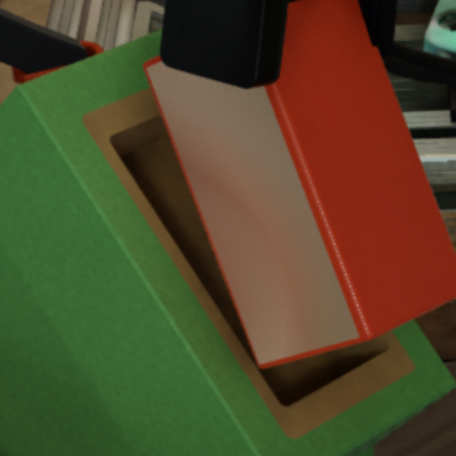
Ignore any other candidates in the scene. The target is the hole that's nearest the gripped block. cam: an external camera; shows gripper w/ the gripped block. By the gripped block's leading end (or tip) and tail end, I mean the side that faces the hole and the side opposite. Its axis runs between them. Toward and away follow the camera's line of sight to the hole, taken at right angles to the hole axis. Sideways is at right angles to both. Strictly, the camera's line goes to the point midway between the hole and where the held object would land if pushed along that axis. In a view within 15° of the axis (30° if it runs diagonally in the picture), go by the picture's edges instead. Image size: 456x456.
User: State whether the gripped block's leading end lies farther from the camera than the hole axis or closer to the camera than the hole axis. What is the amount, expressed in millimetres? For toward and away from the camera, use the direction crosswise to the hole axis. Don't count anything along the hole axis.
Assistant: 0.6 mm closer

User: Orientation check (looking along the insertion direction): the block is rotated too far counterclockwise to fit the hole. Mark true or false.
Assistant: False

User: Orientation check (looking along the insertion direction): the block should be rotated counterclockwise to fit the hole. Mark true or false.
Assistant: True

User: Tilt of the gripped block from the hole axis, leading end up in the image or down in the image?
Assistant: up

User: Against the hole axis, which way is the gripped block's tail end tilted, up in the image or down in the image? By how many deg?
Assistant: 16° down

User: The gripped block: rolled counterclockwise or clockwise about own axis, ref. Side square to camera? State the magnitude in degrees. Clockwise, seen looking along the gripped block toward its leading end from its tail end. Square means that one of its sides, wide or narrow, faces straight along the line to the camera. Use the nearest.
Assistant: 1° counterclockwise

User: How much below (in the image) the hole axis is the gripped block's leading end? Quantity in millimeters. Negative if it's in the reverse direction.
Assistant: -6.4

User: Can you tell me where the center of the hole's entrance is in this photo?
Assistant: [250, 244]

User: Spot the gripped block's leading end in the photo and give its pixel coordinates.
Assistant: [251, 196]

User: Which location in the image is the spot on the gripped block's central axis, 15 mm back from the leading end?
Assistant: [306, 176]

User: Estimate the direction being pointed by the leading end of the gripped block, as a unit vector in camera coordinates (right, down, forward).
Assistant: [-0.62, 0.22, 0.75]

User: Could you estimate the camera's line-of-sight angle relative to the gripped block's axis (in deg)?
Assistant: 45

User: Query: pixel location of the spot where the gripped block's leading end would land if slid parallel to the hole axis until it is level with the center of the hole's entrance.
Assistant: [225, 220]

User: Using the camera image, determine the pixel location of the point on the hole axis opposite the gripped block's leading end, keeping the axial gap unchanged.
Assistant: [276, 220]

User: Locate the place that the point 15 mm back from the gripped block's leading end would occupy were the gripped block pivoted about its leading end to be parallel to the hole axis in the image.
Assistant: [292, 157]
